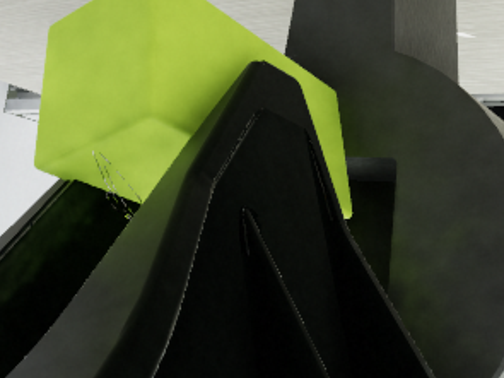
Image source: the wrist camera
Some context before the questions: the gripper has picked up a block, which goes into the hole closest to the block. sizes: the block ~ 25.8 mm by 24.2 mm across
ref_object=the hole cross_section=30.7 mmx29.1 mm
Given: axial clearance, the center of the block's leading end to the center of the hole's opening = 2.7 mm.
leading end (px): (291, 170)
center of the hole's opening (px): (317, 238)
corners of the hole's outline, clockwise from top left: (260, 154), (397, 158), (384, 338), (242, 312)
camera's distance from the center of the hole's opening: 14.0 cm
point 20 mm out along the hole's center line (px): (259, 225)
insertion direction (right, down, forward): [0.58, 0.27, 0.77]
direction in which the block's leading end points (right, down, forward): [0.64, 0.39, 0.66]
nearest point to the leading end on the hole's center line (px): (310, 236)
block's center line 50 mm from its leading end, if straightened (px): (109, 106)
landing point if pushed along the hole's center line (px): (298, 172)
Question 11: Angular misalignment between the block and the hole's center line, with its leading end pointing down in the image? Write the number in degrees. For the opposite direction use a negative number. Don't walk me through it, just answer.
6.2
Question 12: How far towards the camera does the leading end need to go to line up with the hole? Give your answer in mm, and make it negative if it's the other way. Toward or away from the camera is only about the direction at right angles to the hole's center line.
7.4
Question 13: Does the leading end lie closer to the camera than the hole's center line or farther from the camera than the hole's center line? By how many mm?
farther, 7.4 mm
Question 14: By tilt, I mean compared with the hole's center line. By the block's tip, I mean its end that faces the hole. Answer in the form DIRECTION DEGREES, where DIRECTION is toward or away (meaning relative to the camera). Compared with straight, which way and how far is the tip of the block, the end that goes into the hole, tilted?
toward 7.2
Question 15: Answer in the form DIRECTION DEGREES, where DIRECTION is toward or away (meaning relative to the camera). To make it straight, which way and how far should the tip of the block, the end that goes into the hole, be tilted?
away 7.2
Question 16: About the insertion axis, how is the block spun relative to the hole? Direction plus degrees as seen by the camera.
CCW 18.1°
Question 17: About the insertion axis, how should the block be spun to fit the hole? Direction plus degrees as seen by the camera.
CW 18.1°
